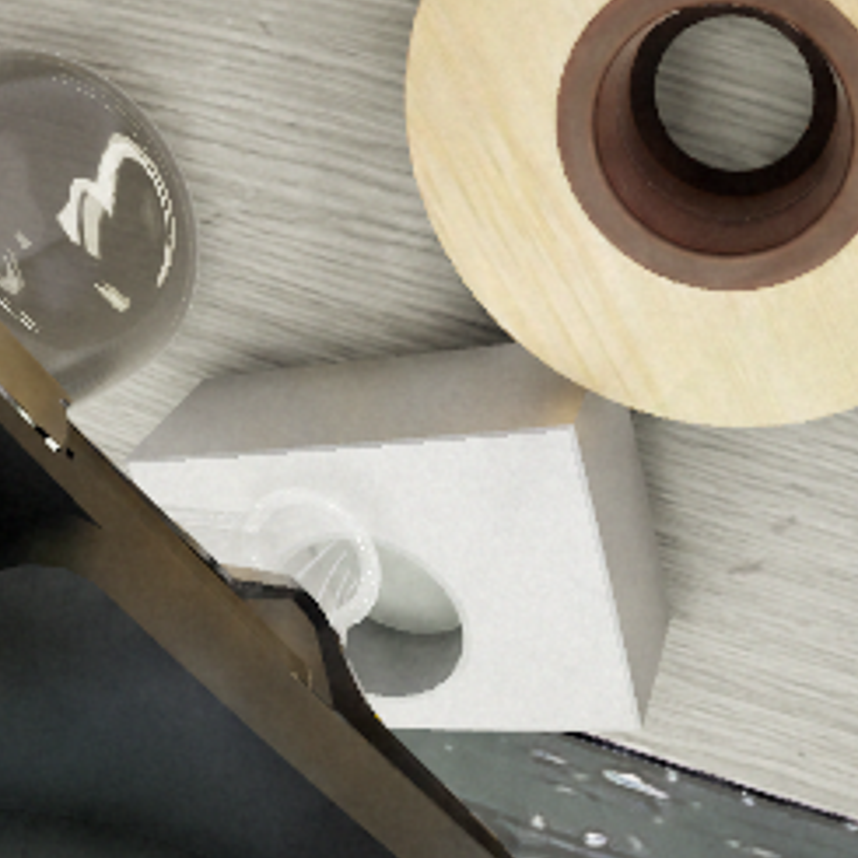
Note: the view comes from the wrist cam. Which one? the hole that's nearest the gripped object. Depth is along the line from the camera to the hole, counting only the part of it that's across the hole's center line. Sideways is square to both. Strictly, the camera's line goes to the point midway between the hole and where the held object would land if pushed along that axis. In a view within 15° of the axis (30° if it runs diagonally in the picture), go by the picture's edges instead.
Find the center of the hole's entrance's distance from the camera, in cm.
28.3 cm

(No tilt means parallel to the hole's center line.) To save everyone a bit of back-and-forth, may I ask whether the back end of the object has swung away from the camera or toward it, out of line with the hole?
Toward

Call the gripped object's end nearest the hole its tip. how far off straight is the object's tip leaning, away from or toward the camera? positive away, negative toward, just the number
+5°

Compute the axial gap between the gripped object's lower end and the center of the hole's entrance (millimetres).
8.1 mm

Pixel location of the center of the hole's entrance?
x=367, y=621

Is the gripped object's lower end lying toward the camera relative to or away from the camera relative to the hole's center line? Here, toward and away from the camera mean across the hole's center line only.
toward

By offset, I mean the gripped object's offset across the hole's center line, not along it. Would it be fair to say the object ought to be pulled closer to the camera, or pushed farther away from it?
pushed

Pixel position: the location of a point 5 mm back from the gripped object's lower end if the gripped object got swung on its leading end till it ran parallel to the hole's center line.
x=302, y=571

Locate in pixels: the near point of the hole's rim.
x=409, y=558

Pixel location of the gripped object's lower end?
x=311, y=557

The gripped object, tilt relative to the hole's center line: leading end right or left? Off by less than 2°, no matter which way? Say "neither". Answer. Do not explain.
right

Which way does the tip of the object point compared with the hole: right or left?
Right

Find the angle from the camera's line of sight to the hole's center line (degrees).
45°

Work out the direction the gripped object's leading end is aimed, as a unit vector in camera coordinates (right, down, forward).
[0.49, -0.26, 0.83]
